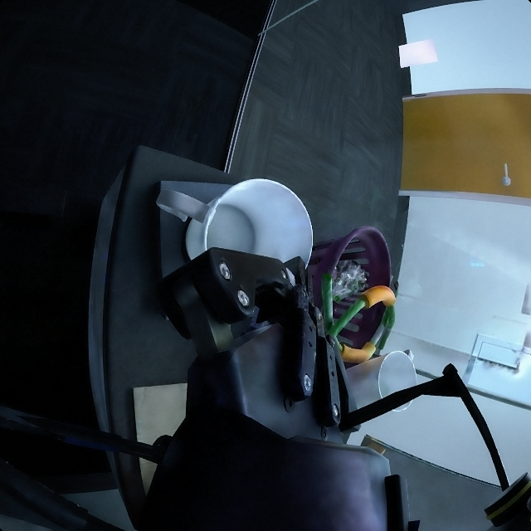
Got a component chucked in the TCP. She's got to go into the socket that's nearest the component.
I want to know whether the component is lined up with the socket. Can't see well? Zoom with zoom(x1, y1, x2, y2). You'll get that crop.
zoom(160, 160, 350, 350)
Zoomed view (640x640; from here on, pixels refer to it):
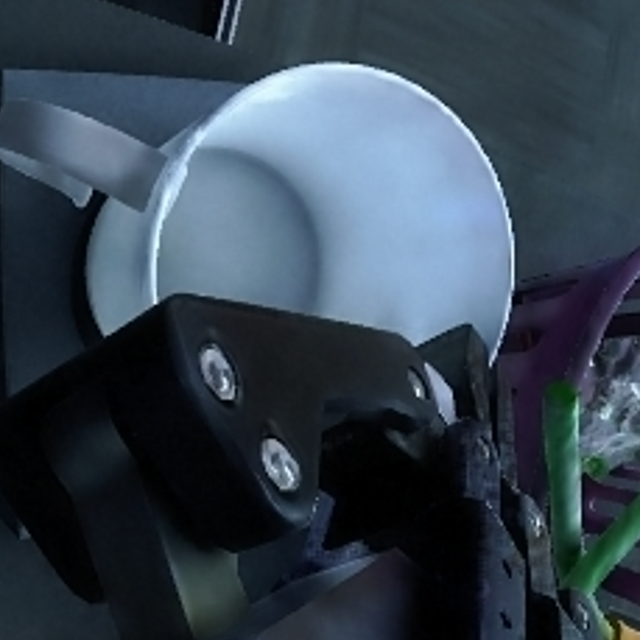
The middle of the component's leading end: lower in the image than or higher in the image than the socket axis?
higher
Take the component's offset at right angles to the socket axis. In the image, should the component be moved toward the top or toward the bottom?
Bottom
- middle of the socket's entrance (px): (184, 278)
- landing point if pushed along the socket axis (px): (186, 265)
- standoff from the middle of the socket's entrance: 9.6 mm
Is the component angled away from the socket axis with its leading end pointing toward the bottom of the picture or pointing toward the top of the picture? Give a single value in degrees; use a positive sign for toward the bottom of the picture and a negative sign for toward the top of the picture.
2
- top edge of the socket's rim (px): (206, 156)
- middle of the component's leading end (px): (203, 268)
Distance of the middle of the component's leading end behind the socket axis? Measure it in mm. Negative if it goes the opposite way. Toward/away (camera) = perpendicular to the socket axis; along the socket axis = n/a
0.1
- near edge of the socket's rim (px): (69, 259)
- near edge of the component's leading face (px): (84, 249)
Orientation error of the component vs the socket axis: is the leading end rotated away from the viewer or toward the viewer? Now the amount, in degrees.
away, 12°
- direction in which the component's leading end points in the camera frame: [-0.48, -0.10, 0.87]
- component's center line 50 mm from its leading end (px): (280, 269)
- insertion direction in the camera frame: [-0.64, -0.16, 0.75]
